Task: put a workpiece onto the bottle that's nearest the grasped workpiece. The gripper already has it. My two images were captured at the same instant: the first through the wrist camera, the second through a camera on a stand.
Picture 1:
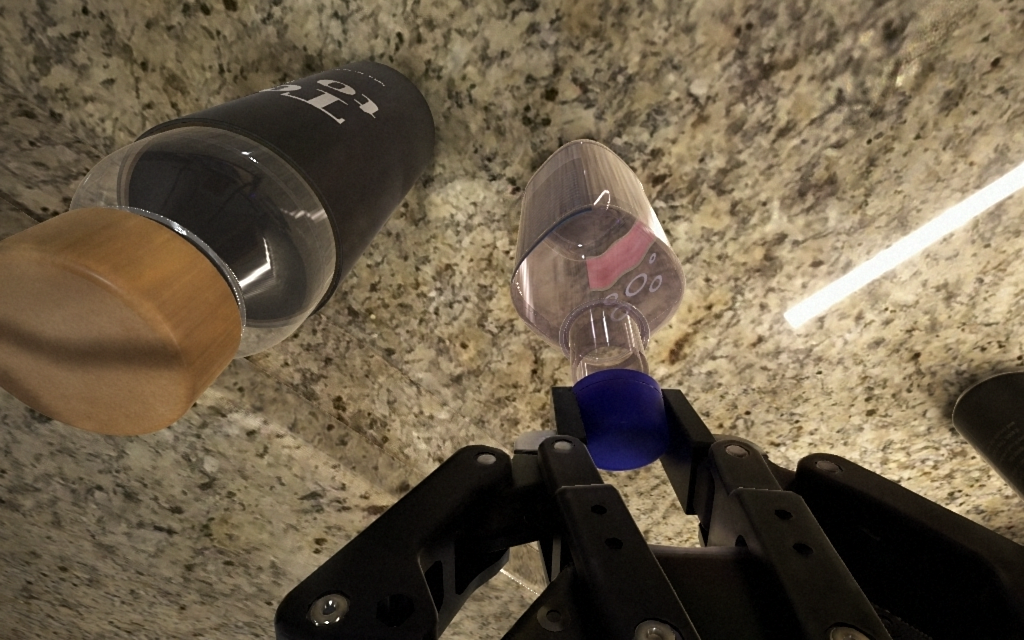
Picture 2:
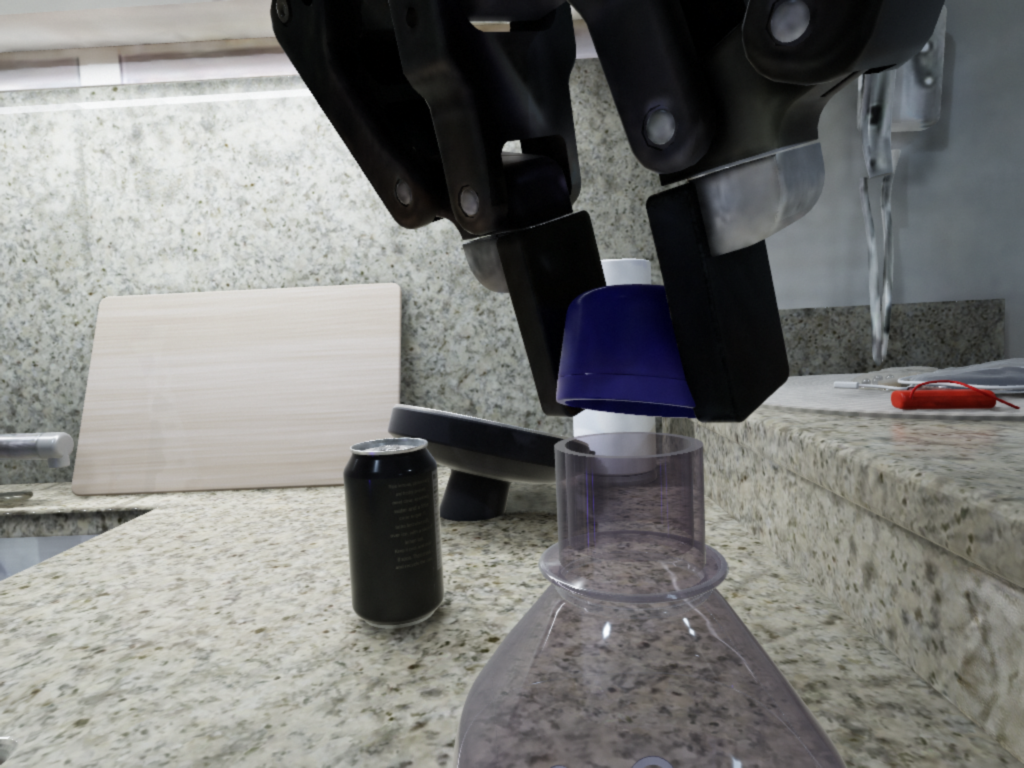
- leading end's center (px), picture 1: [613, 397]
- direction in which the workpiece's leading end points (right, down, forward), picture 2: [-0.10, 0.99, -0.11]
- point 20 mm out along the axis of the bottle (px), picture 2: [623, 327]
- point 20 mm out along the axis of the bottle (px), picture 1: [616, 415]
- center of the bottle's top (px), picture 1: [609, 373]
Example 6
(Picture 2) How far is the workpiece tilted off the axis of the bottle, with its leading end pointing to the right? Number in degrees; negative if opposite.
-6
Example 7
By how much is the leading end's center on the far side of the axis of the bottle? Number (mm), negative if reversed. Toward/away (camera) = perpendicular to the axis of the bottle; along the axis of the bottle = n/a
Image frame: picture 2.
5.4
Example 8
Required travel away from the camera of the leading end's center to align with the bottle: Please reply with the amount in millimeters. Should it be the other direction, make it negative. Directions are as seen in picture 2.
-5.4
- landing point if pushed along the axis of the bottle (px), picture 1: [612, 386]
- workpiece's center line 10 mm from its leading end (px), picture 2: [642, 354]
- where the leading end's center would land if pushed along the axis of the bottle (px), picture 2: [639, 438]
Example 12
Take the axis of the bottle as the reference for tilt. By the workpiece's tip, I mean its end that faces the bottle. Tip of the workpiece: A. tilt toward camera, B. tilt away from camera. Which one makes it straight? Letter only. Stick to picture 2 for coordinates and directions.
B
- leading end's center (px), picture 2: [638, 409]
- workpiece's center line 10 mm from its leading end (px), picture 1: [617, 423]
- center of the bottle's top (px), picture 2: [627, 443]
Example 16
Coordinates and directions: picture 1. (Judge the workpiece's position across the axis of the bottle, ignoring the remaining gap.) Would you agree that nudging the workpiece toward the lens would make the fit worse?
No
